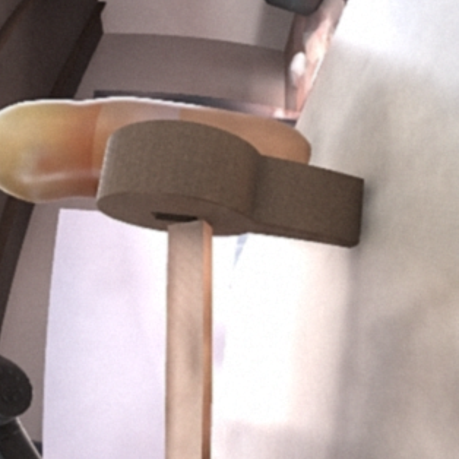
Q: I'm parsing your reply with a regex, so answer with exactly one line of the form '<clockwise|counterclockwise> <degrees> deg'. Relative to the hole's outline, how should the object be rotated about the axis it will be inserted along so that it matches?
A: clockwise 19 deg
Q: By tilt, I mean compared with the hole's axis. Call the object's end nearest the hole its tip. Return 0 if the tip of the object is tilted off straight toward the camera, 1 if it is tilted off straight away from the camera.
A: 1
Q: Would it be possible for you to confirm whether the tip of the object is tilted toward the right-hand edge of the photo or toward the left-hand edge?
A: It is tilted toward the left-hand edge.
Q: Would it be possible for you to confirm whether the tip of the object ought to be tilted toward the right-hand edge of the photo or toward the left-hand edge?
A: It ought to be tilted toward the right-hand edge.
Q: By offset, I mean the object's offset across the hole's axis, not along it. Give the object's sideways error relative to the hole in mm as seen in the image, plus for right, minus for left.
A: +8 mm
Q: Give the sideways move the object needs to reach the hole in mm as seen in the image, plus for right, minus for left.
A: -8 mm
